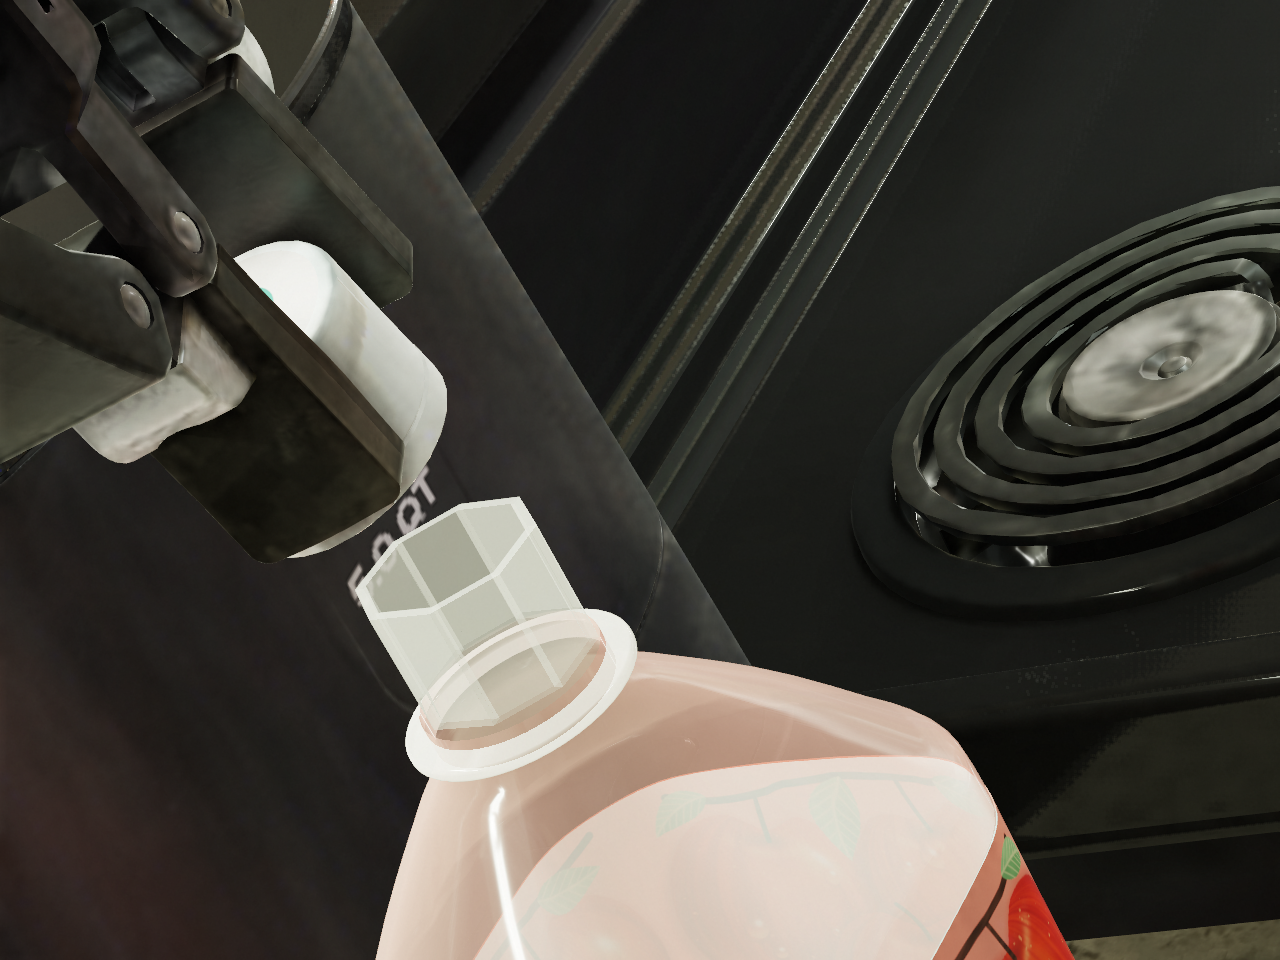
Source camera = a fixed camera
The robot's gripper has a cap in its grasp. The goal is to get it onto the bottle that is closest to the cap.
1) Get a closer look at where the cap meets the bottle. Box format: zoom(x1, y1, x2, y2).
zoom(0, 200, 580, 780)
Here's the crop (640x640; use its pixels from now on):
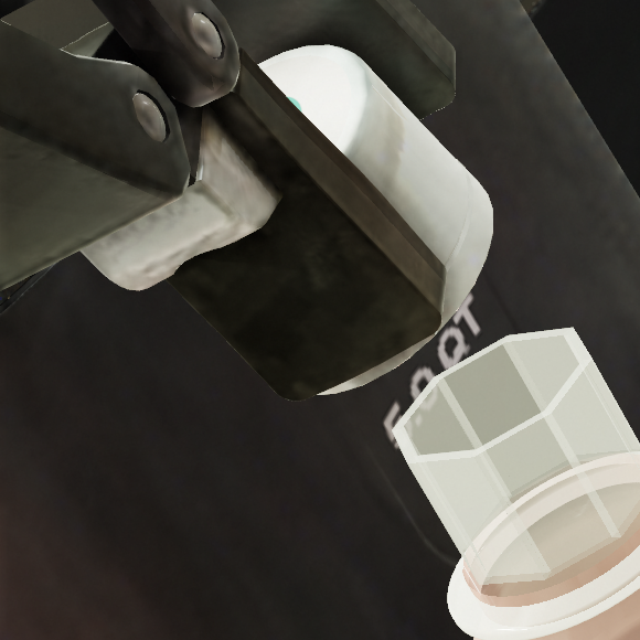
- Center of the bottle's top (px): (491, 394)
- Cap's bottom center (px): (380, 282)
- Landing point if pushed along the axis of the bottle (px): (465, 428)
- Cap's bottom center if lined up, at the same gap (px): (408, 249)
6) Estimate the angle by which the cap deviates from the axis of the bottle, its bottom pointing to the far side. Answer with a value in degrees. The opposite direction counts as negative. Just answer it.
10.2
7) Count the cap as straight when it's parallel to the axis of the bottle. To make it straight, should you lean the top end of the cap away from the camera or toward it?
away
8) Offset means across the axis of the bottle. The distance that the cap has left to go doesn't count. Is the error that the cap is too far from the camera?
No
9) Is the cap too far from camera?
No
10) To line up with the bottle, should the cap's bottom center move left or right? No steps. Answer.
Right
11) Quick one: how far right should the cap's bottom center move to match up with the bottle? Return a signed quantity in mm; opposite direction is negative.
4.5
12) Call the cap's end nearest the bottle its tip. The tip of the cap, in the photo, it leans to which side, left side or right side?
right
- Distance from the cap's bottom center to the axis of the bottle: 6.1 mm
